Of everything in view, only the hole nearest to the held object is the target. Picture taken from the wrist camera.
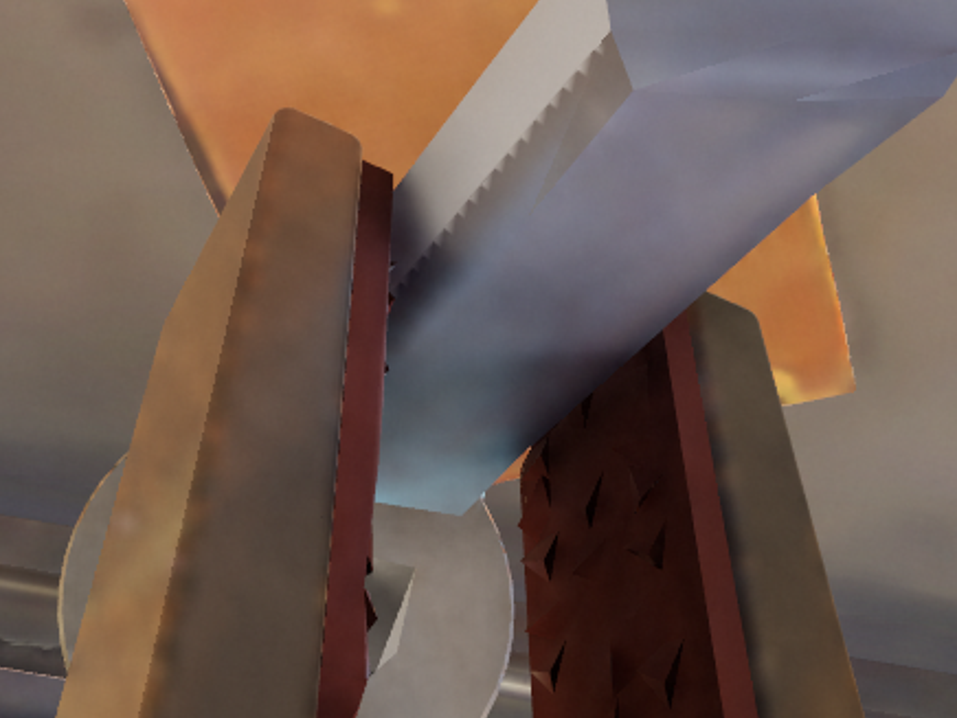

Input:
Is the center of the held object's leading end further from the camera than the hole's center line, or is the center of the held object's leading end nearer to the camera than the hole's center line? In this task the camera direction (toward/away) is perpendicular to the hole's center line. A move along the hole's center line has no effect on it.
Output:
further
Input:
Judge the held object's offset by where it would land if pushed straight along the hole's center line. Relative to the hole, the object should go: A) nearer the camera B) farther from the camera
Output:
A
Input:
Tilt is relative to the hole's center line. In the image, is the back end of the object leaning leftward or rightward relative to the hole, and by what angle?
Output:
Rightward, 17°
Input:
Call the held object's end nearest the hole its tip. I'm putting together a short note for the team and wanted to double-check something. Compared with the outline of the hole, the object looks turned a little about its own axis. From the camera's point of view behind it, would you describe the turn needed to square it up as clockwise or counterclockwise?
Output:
Clockwise
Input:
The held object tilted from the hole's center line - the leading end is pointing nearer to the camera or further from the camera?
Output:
nearer
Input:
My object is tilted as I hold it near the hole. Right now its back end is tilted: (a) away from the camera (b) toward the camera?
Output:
a
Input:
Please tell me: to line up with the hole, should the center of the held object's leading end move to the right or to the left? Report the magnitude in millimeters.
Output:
2.6 mm left
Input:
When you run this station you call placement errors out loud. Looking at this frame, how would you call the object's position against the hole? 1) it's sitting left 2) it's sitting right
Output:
2
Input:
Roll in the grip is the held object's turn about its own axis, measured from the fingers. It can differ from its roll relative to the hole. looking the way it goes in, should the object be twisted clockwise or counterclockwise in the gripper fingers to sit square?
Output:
clockwise
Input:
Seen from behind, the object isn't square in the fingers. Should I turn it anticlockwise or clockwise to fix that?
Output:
clockwise
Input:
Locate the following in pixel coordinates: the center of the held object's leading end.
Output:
(356, 459)
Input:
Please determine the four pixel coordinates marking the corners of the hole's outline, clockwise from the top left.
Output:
(193, 513), (415, 567), (390, 681), (160, 625)
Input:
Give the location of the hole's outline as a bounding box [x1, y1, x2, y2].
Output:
[160, 513, 415, 681]
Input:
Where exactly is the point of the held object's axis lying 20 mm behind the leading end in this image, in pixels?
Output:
(491, 317)
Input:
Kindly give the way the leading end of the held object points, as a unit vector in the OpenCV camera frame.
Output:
[-0.43, 0.46, 0.77]
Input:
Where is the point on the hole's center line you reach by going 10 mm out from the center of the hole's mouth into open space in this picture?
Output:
(298, 554)
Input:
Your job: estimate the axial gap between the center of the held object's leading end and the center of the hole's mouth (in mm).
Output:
20.1
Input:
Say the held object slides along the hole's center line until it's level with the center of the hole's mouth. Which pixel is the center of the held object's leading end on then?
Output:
(333, 554)
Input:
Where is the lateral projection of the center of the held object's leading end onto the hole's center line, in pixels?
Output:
(307, 506)
